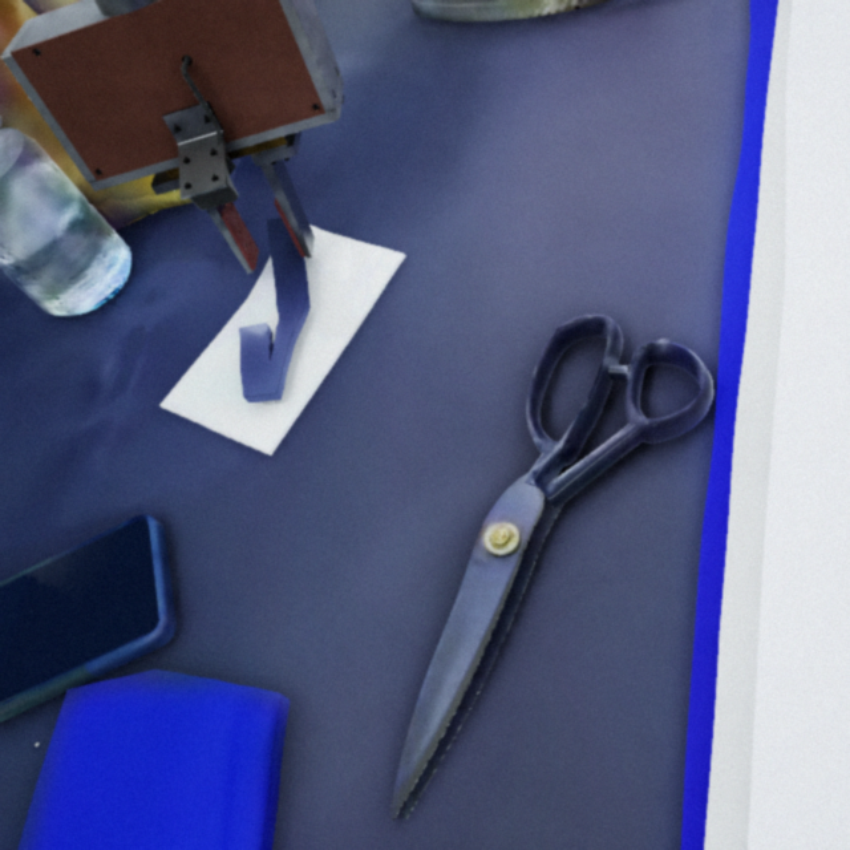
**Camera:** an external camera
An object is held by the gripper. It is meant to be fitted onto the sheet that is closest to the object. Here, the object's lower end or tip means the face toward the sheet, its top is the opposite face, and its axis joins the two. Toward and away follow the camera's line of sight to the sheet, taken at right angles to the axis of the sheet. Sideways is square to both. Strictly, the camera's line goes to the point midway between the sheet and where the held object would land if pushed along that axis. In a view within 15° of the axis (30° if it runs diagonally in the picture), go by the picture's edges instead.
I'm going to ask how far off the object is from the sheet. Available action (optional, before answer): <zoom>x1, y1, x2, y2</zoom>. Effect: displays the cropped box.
<zoom>100, 40, 560, 500</zoom>
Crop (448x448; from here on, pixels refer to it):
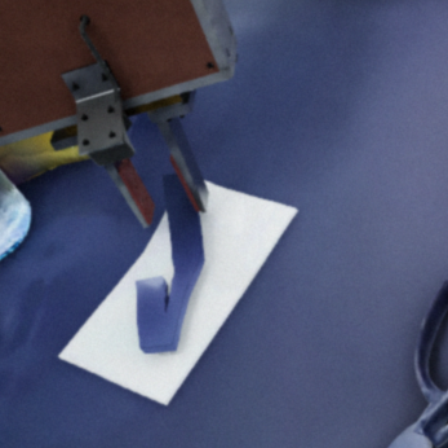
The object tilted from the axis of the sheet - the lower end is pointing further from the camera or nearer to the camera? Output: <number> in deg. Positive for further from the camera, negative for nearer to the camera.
3
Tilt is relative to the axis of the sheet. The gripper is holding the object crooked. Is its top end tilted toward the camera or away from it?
toward
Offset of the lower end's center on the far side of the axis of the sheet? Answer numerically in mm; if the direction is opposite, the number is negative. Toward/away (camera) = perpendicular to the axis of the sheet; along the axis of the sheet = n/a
6
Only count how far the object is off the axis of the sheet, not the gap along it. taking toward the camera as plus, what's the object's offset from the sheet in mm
-6 mm
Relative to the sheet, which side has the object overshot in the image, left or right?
Right
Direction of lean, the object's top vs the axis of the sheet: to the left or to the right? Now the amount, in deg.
1 deg right
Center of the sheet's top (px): [178, 276]
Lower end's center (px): [175, 258]
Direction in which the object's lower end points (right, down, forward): [0.28, 0.53, 0.80]
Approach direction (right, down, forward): [0.32, 0.55, 0.77]
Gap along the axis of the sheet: 8 mm
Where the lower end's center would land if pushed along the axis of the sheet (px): [181, 267]
